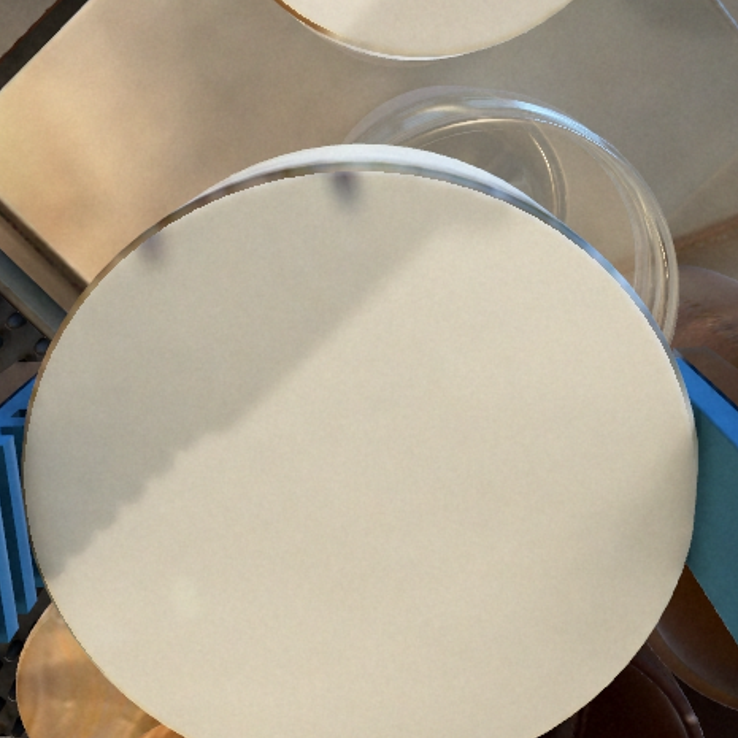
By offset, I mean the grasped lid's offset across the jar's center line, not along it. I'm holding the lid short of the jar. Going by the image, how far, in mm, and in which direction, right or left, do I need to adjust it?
19.1 mm, right
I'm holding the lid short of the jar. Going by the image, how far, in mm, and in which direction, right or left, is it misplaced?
19.1 mm, left
